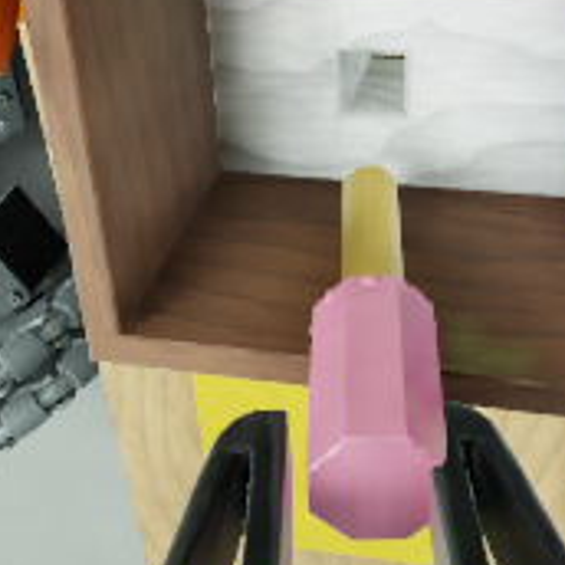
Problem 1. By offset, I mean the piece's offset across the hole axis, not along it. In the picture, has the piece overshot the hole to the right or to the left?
It has overshot to the right.

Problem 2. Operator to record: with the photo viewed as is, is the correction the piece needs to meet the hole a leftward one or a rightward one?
Leftward

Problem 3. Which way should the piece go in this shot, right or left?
It should go left.

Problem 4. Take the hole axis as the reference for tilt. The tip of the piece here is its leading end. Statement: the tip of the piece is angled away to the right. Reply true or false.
false

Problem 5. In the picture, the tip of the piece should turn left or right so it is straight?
right

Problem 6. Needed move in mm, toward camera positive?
6.5 mm

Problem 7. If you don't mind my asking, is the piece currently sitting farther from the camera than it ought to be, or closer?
farther

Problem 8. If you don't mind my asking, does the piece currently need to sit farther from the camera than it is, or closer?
closer

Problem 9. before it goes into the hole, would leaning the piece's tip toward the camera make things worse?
no

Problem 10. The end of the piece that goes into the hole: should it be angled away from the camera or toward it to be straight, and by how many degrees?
Toward the camera, 5°
